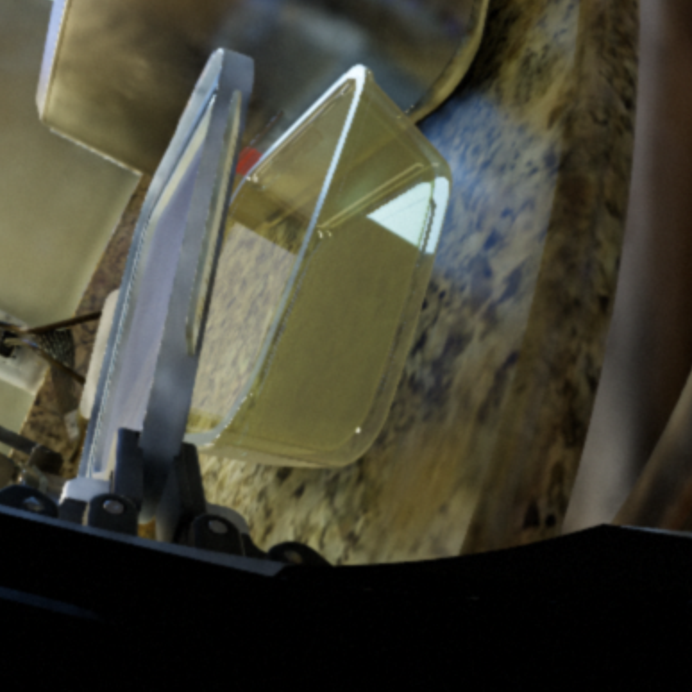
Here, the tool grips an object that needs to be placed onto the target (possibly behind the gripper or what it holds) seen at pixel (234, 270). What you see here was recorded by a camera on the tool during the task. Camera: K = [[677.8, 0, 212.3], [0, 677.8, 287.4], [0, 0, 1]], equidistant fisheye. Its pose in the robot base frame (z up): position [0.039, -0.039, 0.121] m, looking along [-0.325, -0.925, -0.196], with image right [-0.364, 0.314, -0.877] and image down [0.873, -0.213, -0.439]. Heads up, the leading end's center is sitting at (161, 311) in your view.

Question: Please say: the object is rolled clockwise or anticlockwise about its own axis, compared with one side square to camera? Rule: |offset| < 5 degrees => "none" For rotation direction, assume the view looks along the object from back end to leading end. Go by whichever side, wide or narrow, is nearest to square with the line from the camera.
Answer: anticlockwise

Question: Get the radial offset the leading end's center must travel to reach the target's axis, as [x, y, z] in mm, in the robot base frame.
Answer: [-31.3, -0.1, 0.0]

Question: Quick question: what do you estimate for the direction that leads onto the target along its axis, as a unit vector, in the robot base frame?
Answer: [0.00, 0.00, -1.00]

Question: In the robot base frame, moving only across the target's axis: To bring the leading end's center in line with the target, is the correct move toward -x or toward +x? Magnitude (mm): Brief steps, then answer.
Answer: Move toward the bottom of the picture ≈ -29.6 mm, along [0.95, -0.32, 0.00]
Move away from the viewer ≈ 10.1 mm, along [-0.32, -0.95, 0.00]
x: -29.6 × 0.95 + 10.1 × -0.32 = -31.4 mm
So: -x, 31.4 mm

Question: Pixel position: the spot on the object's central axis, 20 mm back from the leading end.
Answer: (115, 299)

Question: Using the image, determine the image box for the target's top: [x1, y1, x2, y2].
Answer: [123, 37, 380, 450]

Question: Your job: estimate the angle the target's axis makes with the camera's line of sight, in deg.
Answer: 78 degrees

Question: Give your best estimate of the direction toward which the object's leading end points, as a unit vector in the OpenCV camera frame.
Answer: [0.94, 0.26, 0.21]

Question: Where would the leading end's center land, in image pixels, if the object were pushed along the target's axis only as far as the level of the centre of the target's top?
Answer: (207, 334)
